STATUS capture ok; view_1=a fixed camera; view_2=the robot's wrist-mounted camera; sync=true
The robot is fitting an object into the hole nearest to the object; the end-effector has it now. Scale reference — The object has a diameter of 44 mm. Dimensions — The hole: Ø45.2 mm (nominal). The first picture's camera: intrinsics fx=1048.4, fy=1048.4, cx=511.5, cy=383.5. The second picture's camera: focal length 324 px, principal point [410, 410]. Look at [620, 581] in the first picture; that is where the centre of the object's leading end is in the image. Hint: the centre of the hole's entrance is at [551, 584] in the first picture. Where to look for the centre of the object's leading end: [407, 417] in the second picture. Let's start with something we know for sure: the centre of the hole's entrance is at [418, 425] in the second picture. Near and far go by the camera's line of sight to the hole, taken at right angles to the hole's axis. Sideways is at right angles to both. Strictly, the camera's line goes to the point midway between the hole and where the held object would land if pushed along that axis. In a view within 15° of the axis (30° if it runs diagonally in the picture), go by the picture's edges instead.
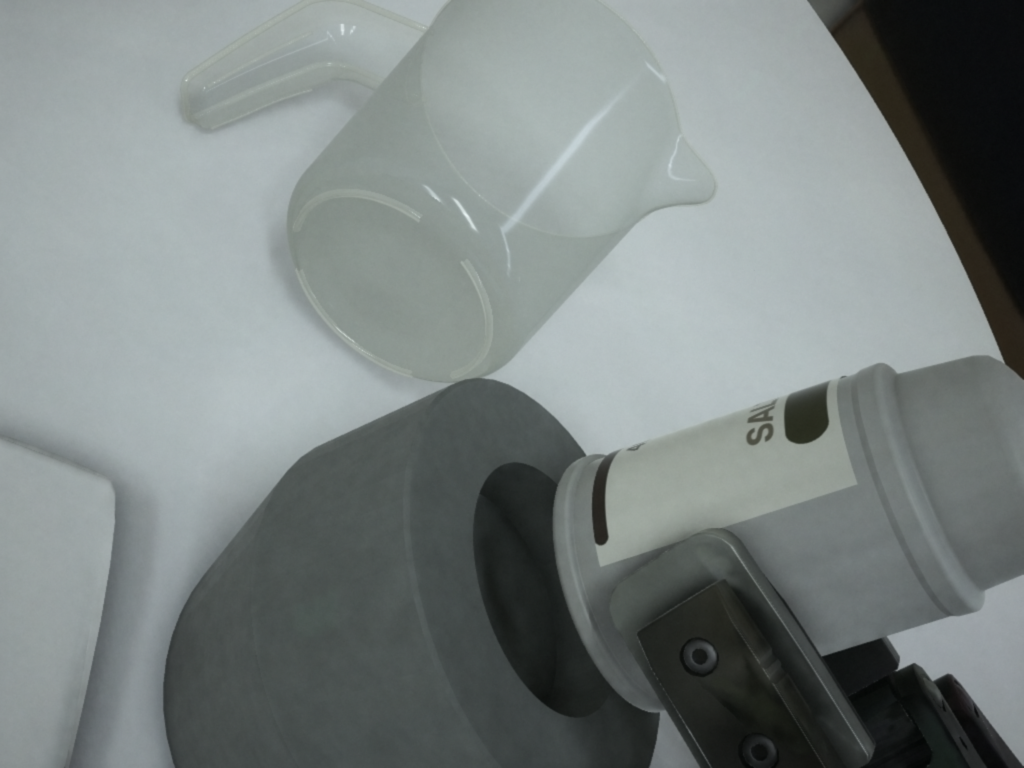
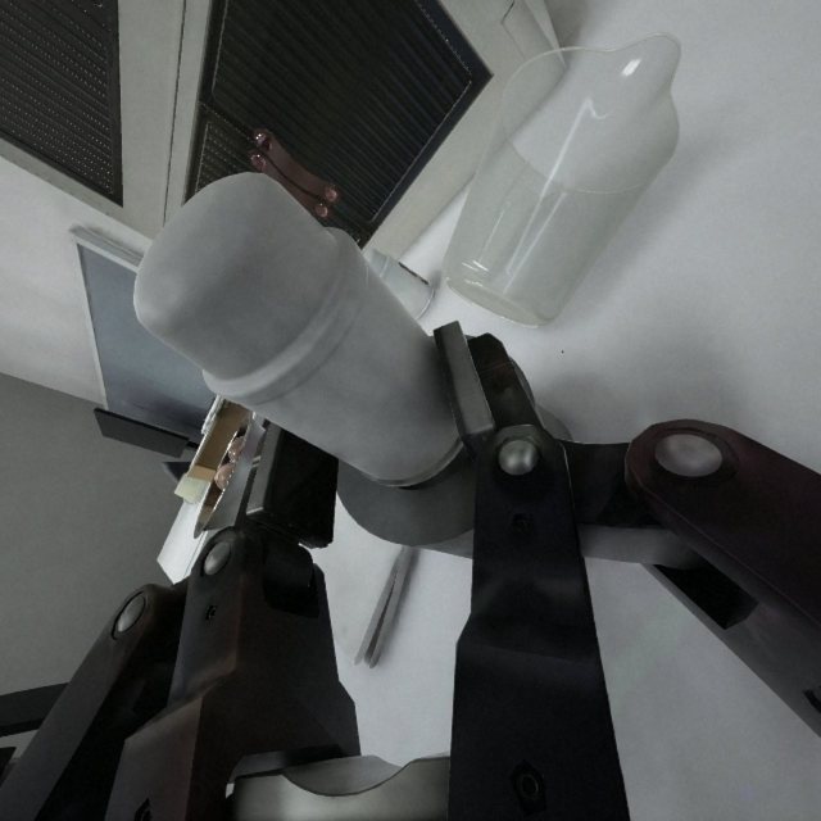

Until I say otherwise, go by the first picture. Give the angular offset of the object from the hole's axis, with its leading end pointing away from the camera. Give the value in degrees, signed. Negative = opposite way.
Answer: 0

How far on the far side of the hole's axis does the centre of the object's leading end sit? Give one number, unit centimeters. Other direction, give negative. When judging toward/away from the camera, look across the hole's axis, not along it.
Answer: 0.18

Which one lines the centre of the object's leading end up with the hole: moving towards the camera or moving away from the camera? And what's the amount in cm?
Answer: Towards, 0.18 cm
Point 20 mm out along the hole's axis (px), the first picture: [651, 551]
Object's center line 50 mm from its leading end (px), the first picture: [911, 492]
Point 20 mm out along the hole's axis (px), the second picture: [388, 400]
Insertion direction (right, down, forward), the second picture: [0.46, 0.41, 0.78]
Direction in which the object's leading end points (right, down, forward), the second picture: [0.46, 0.40, 0.79]
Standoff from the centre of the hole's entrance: 1.21 cm
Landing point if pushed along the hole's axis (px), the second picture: [423, 431]
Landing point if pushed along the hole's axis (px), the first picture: [561, 600]

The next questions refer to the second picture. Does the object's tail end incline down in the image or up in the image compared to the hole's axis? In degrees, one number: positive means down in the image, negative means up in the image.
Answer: 0
